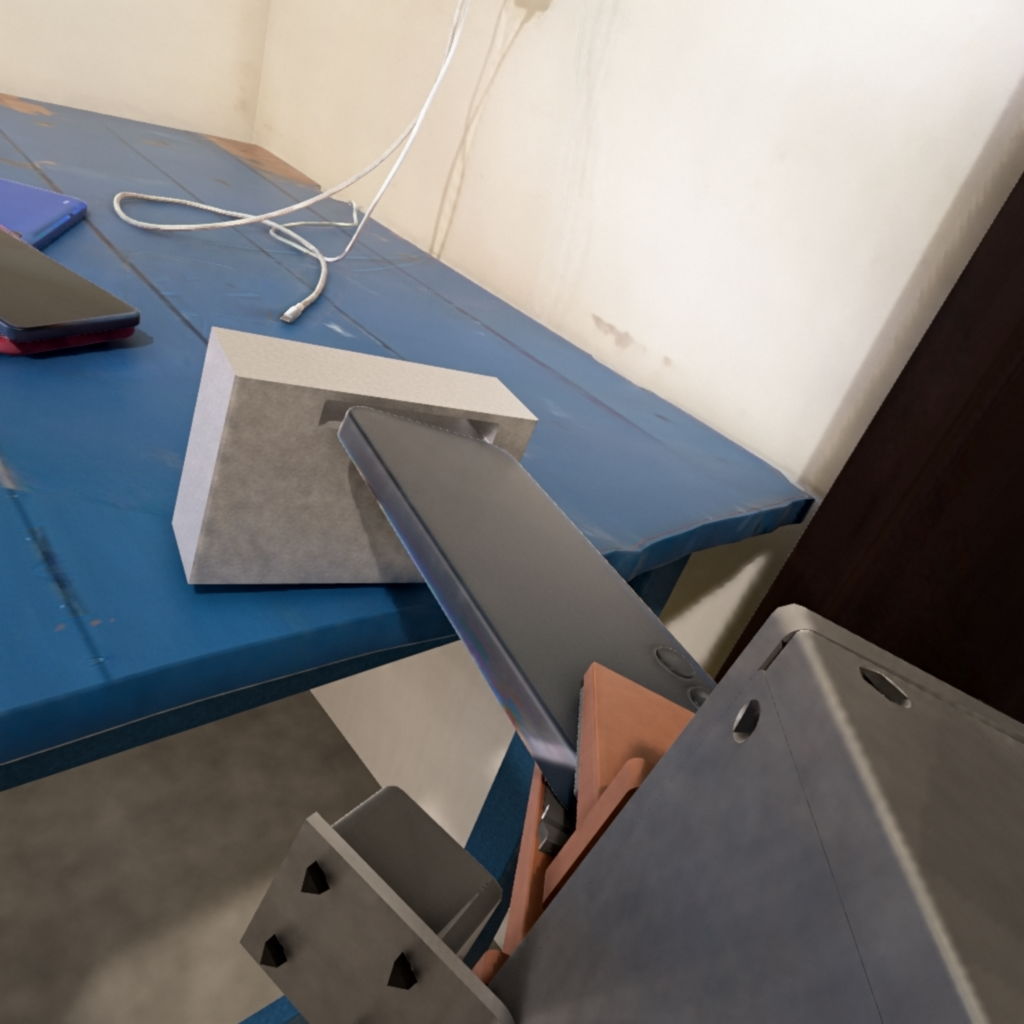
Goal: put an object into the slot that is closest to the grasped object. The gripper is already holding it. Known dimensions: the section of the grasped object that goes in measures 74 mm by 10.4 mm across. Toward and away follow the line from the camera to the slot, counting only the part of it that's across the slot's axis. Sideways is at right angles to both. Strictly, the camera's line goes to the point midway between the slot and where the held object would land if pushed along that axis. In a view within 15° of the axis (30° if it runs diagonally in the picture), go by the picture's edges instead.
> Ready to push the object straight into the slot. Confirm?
Not yet. Twist the object 8.2 deg counterclockwise, as seen from its back end. Then guide it straight in.
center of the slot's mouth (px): (414, 424)
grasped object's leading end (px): (423, 435)
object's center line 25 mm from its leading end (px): (450, 470)
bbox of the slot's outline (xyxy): [317, 399, 500, 446]
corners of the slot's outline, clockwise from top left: (325, 399), (500, 423), (490, 446), (317, 426)
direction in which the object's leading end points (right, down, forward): [-0.46, -0.56, 0.69]
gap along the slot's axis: 9.0 mm
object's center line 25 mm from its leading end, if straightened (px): (450, 470)
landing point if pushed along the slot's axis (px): (414, 424)
